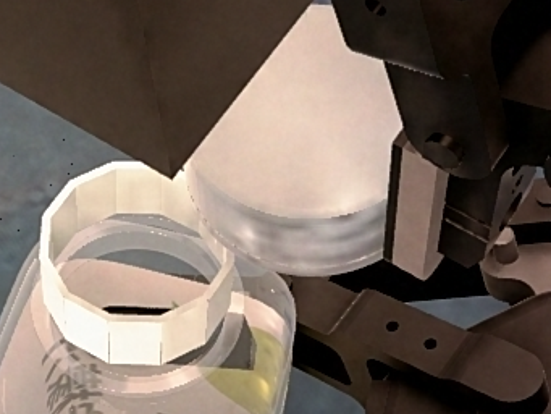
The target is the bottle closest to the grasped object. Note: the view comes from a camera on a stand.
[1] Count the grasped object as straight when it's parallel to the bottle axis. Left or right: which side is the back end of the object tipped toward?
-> Left

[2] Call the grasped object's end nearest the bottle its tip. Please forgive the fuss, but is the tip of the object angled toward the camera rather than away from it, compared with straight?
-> No

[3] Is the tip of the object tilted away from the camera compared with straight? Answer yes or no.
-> yes

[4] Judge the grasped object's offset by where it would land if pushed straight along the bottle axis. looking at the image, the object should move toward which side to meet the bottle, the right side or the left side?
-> the left side

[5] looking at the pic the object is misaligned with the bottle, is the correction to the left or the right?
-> to the left
